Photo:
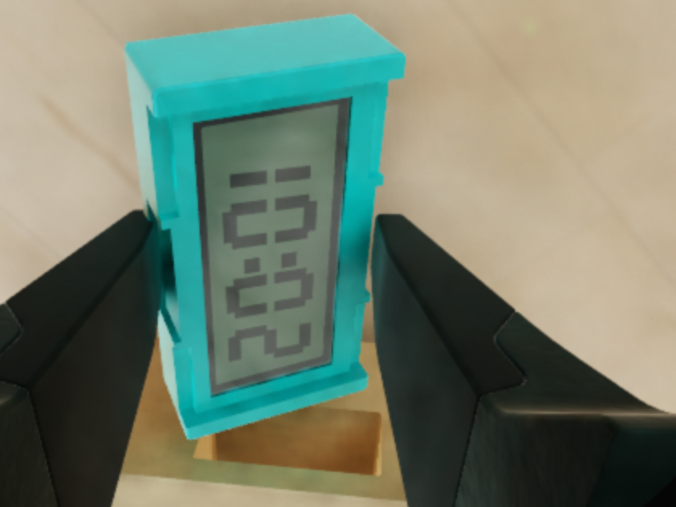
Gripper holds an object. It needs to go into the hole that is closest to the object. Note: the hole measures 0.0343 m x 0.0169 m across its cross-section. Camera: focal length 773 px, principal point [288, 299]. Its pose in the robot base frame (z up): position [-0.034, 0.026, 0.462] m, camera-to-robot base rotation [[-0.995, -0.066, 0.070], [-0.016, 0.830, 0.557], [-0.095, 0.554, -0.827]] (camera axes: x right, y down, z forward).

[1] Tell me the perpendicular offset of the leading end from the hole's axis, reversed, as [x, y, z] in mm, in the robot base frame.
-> [-5.0, 0.0, -0.9]

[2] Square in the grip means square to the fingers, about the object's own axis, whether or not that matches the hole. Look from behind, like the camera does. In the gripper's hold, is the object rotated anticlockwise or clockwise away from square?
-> It's rotated anticlockwise by 22 degrees.

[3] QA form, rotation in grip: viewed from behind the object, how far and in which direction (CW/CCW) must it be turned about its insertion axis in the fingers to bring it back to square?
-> 22° CW

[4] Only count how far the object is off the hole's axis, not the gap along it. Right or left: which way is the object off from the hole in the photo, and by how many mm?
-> Left, 5.0 mm

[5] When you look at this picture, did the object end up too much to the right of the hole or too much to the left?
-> left

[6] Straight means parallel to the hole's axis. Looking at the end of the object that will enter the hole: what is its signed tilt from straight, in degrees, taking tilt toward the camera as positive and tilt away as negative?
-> -6°

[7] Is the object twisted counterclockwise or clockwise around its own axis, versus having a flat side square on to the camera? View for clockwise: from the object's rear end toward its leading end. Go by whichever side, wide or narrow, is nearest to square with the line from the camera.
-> counterclockwise

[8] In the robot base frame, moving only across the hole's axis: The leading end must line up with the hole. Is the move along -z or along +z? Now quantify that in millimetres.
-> -z, 0.9 mm

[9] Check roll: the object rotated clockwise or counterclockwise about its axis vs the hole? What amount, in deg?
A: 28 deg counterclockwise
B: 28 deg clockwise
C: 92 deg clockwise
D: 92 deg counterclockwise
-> A

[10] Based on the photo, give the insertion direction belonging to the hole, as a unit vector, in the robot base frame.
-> [0.00, 1.00, 0.00]

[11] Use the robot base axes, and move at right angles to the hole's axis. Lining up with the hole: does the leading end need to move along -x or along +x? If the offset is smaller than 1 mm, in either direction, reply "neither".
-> -x

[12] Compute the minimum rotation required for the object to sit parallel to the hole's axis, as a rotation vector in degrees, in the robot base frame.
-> [6, 0, 1]
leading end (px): [264, 383]
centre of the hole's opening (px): [291, 434]
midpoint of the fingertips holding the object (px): [267, 245]
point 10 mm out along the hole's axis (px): [292, 394]
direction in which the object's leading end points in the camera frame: [-0.02, 0.77, 0.64]
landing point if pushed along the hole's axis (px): [264, 435]
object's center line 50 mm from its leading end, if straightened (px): [264, 117]
